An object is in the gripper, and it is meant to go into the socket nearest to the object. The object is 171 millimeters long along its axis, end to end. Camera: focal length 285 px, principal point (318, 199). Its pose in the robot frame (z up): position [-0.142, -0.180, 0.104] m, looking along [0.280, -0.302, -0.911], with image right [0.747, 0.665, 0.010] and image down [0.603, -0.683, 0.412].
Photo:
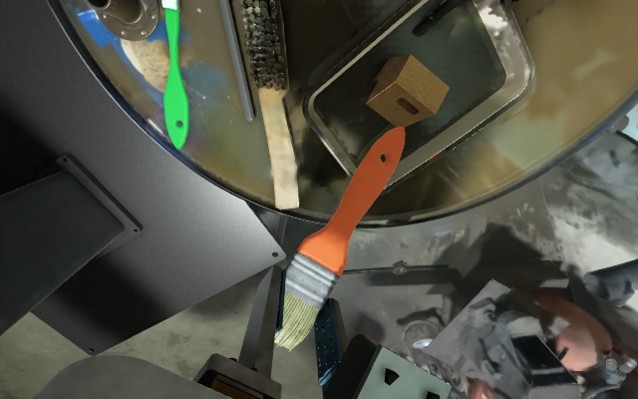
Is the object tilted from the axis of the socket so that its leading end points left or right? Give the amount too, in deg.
right, 2°
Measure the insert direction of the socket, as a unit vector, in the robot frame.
[-0.11, 0.87, -0.48]
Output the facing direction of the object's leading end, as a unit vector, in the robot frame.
[-0.09, 0.90, -0.43]
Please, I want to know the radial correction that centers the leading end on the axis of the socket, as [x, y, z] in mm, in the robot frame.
[-2.5, -1.8, -2.7]
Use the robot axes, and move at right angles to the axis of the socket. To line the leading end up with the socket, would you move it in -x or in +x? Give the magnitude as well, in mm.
-x, 2.5 mm
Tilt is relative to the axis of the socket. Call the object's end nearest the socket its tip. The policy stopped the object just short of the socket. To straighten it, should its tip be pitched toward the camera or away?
Its tip should be pitched away from the camera.
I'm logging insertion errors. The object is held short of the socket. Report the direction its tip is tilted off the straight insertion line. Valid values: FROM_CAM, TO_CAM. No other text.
TO_CAM
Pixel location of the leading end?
(401, 127)
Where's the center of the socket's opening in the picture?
(407, 106)
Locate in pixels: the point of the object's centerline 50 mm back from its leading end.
(365, 186)
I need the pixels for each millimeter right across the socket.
1.4
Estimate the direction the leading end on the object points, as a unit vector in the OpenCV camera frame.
[0.53, -0.84, 0.10]
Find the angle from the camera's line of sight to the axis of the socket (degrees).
58°
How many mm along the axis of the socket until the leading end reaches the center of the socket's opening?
17.9 mm
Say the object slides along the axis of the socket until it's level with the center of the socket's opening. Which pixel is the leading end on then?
(412, 107)
